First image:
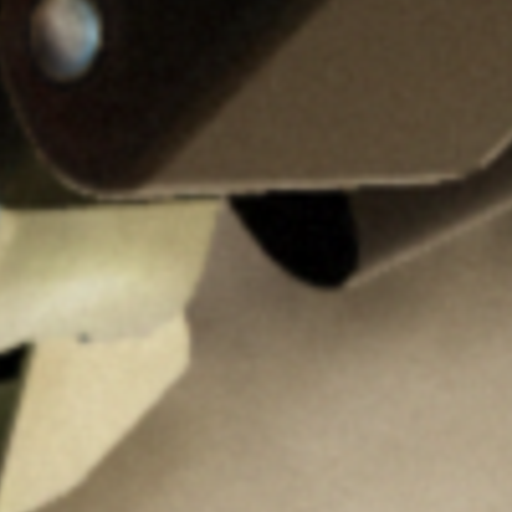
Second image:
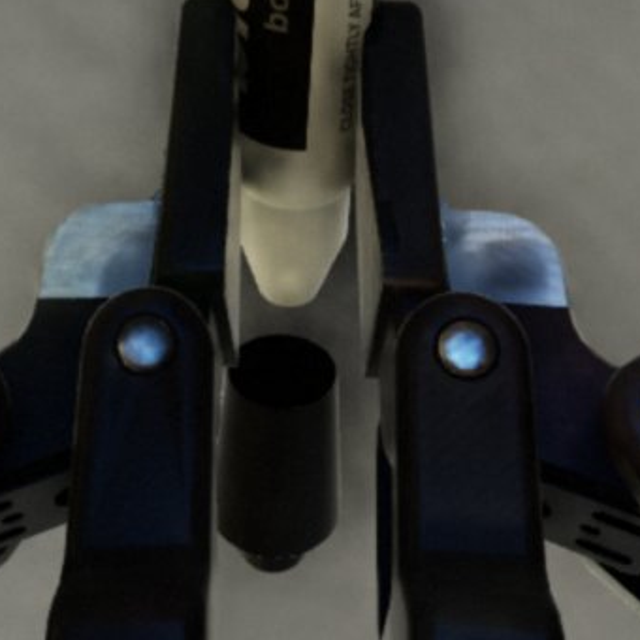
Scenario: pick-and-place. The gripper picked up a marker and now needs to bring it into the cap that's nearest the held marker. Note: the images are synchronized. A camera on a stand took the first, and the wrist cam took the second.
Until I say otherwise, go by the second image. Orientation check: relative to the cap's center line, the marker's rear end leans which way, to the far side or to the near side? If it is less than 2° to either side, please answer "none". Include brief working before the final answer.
If it were straight, the marker would be seen about 54° from end-on
It's seen about 47° from end-on
Its rear end leans 54 - 47 = 7° to the near side, so its leading end points to the far side
=> near side

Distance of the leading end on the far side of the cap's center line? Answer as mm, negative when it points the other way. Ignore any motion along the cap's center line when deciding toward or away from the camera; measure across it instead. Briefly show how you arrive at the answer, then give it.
The second image: leading end at (288, 284), cap at (281, 372)
The first image: leading end at (146, 315), cap at (283, 179)
Let g be the gap along the axis, d the offset away from the second image's camera, and s the offset to the right in the second image
s ≈ 0.3 mm
In the second image it looks 11.0 mm out along the axis: 0.77 g + 0.64 d = 11.0
In the first image it looks 2.7 mm across the axis (down is positive): 0.7 d - 0.71 s = 2.7
Solving: g = 10.8 mm, d = 4.2 mm
=> 4.2
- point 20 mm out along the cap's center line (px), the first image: (21, 339)
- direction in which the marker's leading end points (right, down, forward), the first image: [0.80, -0.37, 0.47]
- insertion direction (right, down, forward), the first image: [0.79, -0.47, 0.39]
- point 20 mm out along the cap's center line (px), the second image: (288, 244)
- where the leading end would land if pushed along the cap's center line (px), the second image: (284, 351)
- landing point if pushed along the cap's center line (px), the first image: (286, 230)

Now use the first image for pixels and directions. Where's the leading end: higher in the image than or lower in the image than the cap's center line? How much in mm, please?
2.7 mm lower
